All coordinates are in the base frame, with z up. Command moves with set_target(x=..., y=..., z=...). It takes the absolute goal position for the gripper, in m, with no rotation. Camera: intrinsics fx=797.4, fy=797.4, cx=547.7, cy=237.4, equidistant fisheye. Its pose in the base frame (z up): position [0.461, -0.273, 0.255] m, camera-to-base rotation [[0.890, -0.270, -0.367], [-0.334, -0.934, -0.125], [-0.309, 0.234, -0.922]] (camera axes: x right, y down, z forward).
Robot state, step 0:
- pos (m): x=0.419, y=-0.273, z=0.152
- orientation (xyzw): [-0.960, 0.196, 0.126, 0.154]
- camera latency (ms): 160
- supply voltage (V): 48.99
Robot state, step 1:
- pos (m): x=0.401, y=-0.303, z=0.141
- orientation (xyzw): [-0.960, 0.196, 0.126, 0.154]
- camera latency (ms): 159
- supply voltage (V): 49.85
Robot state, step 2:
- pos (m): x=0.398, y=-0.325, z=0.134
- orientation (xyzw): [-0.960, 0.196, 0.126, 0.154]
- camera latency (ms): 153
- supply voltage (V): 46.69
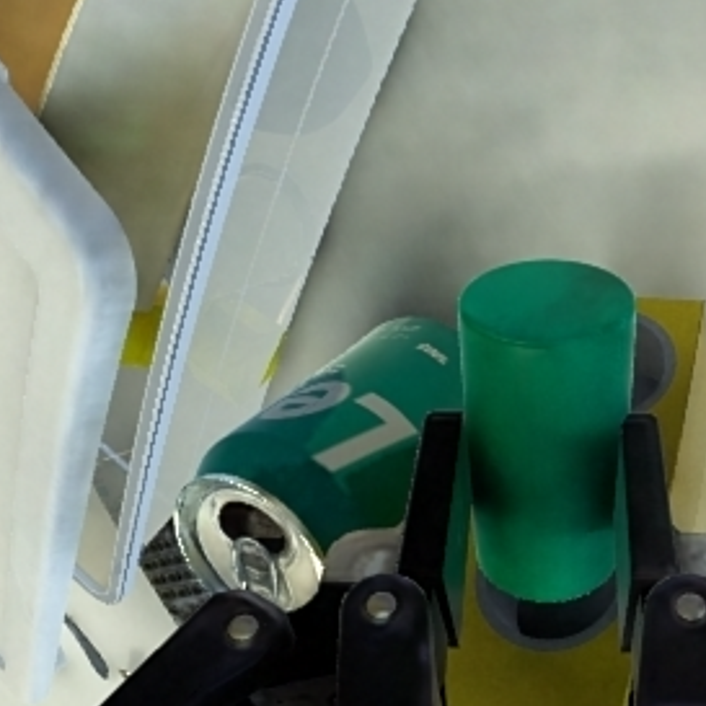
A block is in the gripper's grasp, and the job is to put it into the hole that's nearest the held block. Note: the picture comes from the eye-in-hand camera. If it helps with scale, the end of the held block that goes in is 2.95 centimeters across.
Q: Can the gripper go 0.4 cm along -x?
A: set_target(x=0.394, y=-0.325, z=0.134)
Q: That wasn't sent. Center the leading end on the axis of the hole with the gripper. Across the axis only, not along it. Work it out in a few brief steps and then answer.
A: Now at x=0.398, y=-0.325, z=0.134
Move by x=-0.002, y=0.000, z=0.001
x: 0.398 - 0.002 = 0.396
y: -0.325 + 0.000 = -0.325
z: 0.134 + 0.001 = 0.135
Answer: set_target(x=0.396, y=-0.325, z=0.135)
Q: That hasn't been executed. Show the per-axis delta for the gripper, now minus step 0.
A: x=-0.021, y=-0.052, z=-0.018
